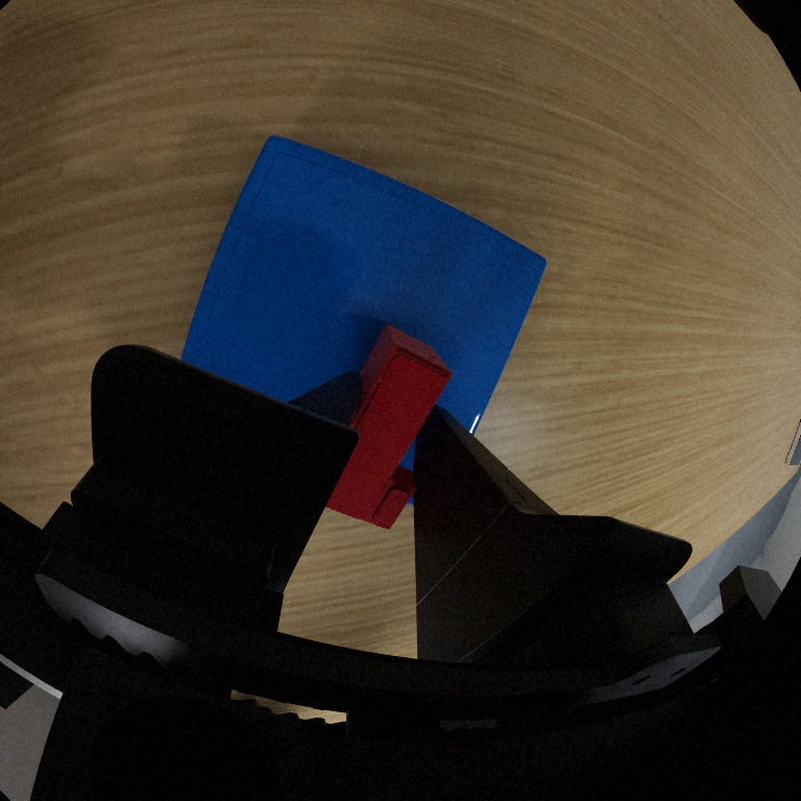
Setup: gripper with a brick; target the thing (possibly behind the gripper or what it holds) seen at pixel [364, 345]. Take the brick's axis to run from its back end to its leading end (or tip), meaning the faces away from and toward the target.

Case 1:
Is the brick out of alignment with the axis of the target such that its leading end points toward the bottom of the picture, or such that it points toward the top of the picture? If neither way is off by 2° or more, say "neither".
neither
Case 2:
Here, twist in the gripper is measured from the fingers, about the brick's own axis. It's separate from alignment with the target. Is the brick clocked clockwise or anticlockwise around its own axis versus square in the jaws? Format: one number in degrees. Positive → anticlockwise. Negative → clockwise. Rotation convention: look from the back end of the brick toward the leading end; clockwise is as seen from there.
-3.4
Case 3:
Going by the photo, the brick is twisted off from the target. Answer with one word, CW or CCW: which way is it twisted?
CW
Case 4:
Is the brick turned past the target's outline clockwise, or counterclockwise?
clockwise
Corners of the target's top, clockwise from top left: (270, 124), (548, 262), (438, 513), (163, 452)
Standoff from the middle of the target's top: 5.3 mm
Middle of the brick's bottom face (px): (372, 401)
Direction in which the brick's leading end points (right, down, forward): [-0.11, -0.35, 0.93]
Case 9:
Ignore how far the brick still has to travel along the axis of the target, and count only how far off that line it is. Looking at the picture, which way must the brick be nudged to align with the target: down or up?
Up
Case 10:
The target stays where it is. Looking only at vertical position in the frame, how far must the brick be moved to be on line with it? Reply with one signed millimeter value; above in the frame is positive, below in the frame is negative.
+17.0 mm
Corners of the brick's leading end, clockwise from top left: (385, 323), (431, 346), (362, 469), (319, 451)
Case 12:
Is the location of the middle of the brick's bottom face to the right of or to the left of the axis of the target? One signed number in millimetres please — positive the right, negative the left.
1.0
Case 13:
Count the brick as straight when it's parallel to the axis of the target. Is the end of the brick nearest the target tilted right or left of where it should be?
right
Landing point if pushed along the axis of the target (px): (368, 395)
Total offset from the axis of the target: 17.1 mm
